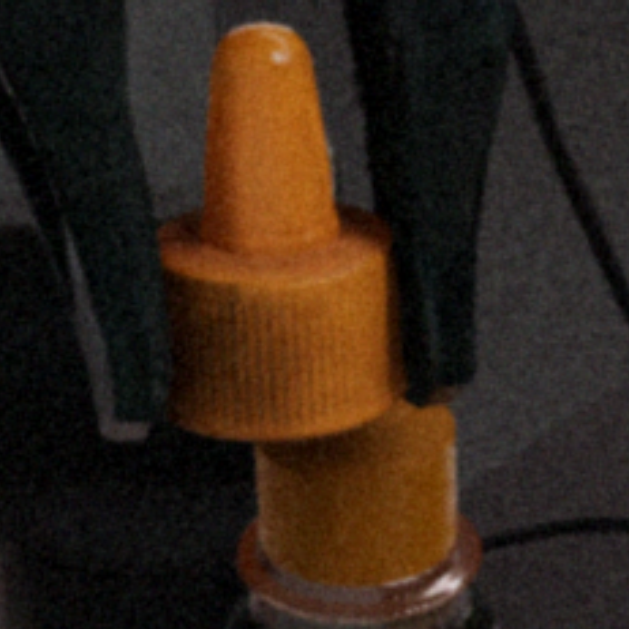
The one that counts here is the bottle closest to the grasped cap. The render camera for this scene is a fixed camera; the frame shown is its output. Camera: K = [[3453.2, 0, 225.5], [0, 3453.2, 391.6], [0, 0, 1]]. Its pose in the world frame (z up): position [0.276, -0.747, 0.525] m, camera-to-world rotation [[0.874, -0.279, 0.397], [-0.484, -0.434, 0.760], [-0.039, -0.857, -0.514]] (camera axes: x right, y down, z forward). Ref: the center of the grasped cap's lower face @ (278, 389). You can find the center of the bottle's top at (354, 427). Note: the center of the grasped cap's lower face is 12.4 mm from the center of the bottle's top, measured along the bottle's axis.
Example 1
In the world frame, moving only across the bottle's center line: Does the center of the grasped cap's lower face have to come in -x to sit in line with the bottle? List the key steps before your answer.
Move right ≈ 9.3 mm, along [0.87, -0.49, 0.00]
Move away from the camera ≈ 10.7 mm, along [0.49, 0.87, 0.00]
x: 9.3 × 0.87 + 10.7 × 0.49 = 13.3 mm
Final answer: no
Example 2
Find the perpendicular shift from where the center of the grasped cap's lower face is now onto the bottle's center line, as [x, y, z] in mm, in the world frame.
[13.3, 4.8, 0.0]
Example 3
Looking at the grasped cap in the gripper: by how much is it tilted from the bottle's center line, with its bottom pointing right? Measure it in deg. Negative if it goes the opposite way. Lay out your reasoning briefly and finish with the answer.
Bottom at (278, 389)
30 mm back along its center line: (267, 156)
If it were straight, that would be at (269, 169)
The difference has a component of 2.6 px left
At about 8.51 px/mm, that's 2.6 / 8.51 = 0.3 mm
Its back end leans asin(0.3 / 30) = 1° that way, so its bottom points right
Final answer: 1
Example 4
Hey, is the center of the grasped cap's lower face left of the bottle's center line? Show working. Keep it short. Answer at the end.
Bottom at (278, 389), bottle at (354, 427)
Gap along the axis ≈ 12.4 mm
Pushed straight on, it lands at (281, 475)
Its miss has a component of 74.5 px left
Scale that way ≈ 8.03 px/mm
Offset = 74.5 / 8.03 = 9.3 mm
Final answer: yes
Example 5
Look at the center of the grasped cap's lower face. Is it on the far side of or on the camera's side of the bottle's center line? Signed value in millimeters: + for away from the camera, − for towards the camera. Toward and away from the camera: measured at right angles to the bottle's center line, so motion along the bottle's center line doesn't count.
-10.7
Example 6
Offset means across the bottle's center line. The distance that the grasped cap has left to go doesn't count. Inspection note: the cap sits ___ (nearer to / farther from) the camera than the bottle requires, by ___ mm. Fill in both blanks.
Nearer to, 10.7 mm
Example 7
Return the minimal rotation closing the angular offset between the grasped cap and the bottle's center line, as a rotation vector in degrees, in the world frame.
[7, -3, 0]
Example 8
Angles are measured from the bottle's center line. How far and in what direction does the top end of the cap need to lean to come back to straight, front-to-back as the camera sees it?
7° toward the camera
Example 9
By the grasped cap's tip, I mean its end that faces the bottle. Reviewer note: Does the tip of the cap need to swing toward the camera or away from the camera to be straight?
The tip needs to swing 7° away from the camera.
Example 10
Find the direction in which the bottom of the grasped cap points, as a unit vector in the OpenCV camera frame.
[0.05, 0.92, 0.40]
